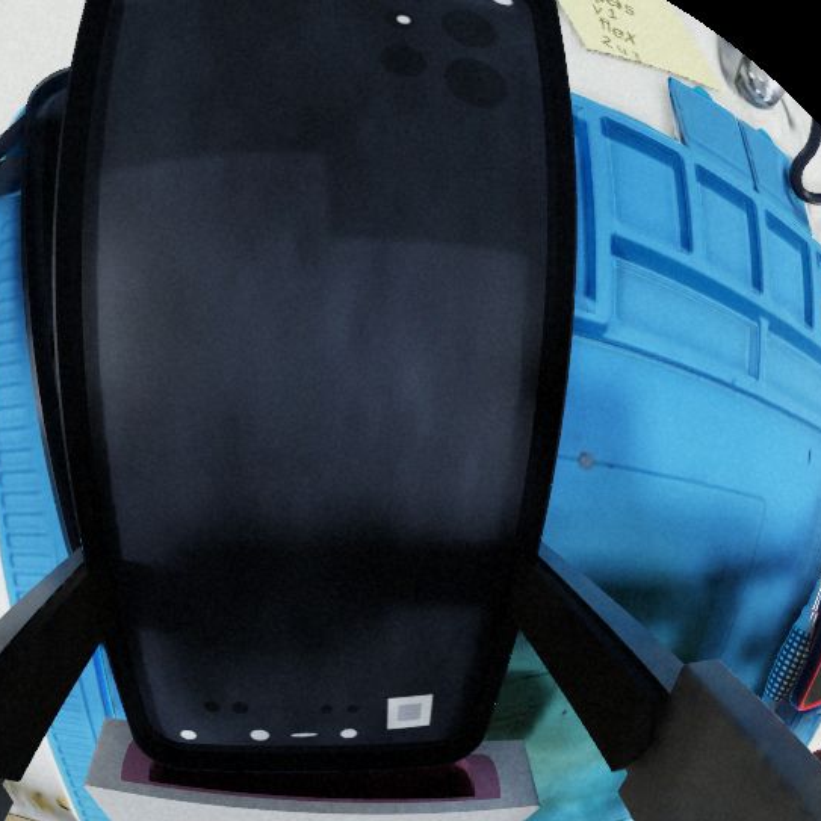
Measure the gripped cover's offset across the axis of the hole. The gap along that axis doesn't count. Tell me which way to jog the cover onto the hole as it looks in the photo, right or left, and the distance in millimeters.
Right, 1.9 millimeters
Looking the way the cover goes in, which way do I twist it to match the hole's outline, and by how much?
Clockwise, 2°
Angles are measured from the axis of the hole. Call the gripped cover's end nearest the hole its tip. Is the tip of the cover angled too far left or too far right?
Too far right
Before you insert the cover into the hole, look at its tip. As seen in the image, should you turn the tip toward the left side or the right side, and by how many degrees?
The left side, 5 degrees
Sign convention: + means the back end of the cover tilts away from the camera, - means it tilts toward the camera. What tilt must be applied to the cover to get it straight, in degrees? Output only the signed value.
-12
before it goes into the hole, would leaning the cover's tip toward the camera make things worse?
yes
